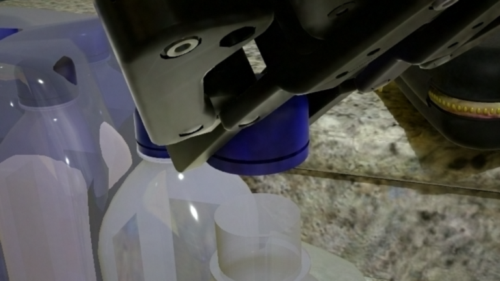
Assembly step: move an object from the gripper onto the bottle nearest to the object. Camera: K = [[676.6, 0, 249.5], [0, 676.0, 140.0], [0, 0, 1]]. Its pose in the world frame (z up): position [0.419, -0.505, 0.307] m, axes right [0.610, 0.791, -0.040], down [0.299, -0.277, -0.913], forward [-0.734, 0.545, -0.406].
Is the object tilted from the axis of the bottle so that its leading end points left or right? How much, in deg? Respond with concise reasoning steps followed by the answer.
Leading end at (256, 151)
10 mm back along its center line: (255, 119)
If it were straight, that would be at (254, 119)
The difference has a component of 0.3 px right
At about 3.53 px/mm, that's 0.3 / 3.53 = 0.1 mm
Its upper end leans asin(0.1 / 10) = 1° that way, so its leading end points left
So: Left, 1°
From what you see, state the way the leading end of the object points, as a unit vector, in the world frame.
[-0.01, 0.00, -1.00]
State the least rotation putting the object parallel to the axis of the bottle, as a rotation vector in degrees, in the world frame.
[0, -1, 0]
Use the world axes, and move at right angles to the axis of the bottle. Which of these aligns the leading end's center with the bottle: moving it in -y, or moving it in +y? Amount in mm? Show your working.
Move right ≈ -0.4 mm, along [0.60, 0.80, 0.00]
Move away from the camera ≈ 0.0 mm, along [-0.80, 0.60, 0.00]
y: -0.4 × 0.8 + 0.0 × 0.6 = -0.3 mm
So: -y, 0.3 mm
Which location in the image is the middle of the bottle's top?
(257, 213)
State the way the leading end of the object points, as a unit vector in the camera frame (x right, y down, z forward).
[0.03, 0.91, 0.42]
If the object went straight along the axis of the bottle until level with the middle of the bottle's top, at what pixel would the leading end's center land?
(258, 213)
